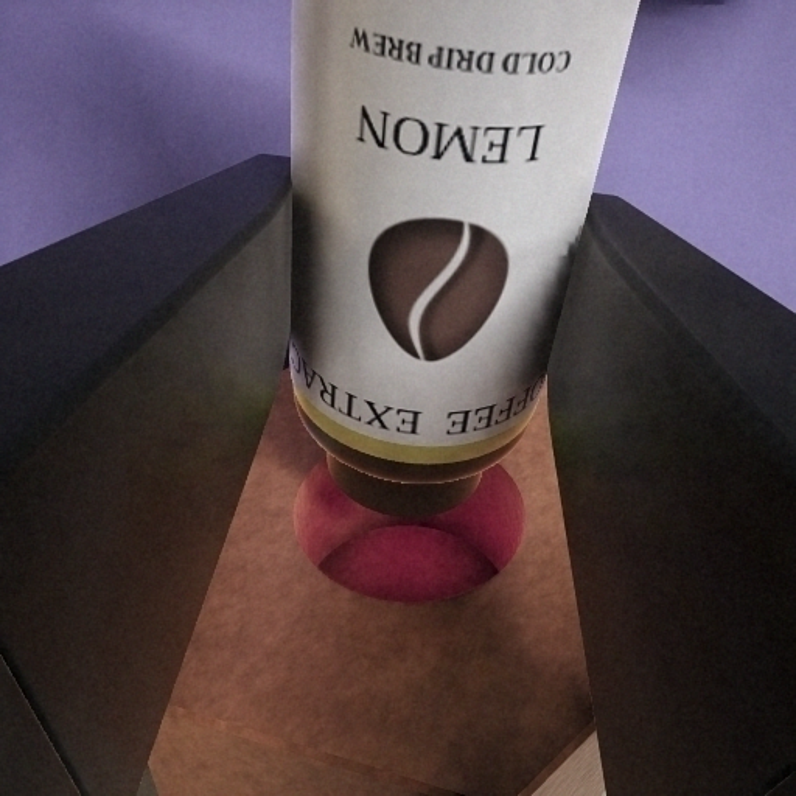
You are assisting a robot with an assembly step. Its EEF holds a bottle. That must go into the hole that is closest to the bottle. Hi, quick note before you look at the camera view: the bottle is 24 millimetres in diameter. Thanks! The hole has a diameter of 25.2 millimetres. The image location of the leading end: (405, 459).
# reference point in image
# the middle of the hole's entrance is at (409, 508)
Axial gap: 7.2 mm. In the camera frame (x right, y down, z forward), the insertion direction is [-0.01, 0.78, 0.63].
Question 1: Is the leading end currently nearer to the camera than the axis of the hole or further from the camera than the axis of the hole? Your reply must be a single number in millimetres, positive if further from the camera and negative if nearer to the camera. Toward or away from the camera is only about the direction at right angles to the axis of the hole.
0.0

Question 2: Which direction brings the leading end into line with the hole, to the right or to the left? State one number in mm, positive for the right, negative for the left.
0.6

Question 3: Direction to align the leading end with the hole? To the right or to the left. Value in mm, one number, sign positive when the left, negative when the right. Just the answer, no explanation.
-0.6

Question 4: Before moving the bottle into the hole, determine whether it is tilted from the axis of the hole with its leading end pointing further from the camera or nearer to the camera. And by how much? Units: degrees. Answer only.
1° further

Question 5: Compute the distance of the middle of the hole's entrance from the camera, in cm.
9.6 cm

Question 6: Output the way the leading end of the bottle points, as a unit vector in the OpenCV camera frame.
[-0.08, 0.76, 0.64]

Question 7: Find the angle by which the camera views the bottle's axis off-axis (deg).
46

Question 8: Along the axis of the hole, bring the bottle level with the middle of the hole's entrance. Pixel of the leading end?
(404, 508)

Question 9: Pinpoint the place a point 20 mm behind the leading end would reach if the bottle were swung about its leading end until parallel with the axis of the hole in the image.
(408, 294)

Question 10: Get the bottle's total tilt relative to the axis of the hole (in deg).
4
